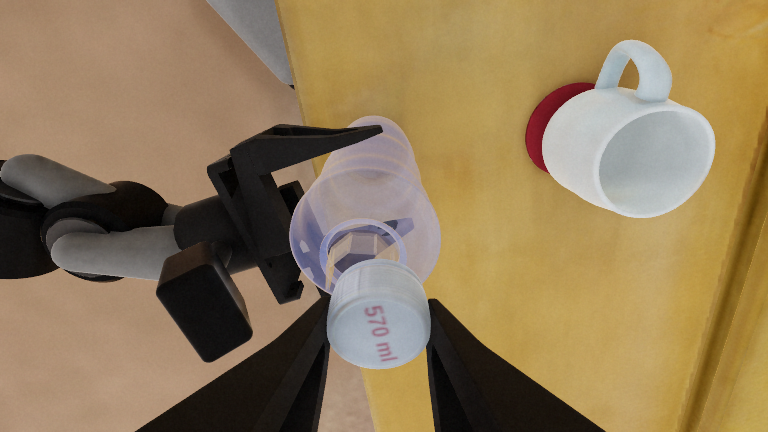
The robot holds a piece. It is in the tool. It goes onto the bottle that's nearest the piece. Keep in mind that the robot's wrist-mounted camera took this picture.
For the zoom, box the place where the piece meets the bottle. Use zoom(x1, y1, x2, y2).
zoom(260, 190, 450, 380)
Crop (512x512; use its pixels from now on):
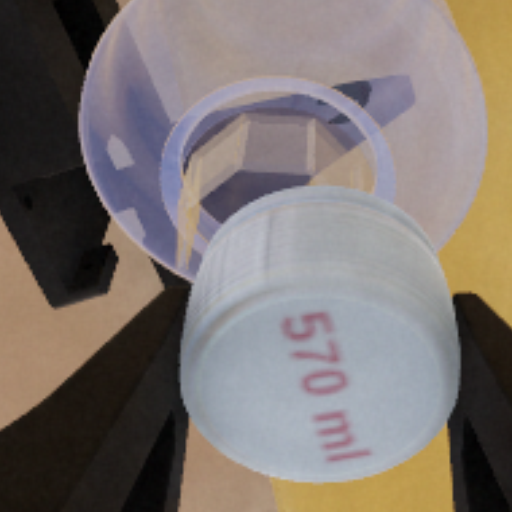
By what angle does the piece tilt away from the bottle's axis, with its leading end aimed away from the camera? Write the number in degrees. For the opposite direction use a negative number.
-4
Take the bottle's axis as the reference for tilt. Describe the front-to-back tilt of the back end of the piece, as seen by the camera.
Leaning away from the camera
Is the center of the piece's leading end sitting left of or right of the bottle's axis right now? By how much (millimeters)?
7.2 mm right
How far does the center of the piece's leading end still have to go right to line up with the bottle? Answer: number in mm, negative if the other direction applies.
-7.2
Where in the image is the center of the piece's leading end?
(320,284)
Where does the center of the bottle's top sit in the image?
(269,245)
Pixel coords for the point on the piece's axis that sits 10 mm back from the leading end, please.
(320,338)
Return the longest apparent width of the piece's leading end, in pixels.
243
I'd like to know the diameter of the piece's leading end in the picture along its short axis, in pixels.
191
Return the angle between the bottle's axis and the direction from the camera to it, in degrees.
34
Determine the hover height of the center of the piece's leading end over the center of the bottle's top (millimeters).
7.9
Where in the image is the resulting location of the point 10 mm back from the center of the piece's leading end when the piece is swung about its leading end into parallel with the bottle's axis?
(320,333)
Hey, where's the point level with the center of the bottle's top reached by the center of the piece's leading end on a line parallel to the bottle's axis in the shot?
(321,250)
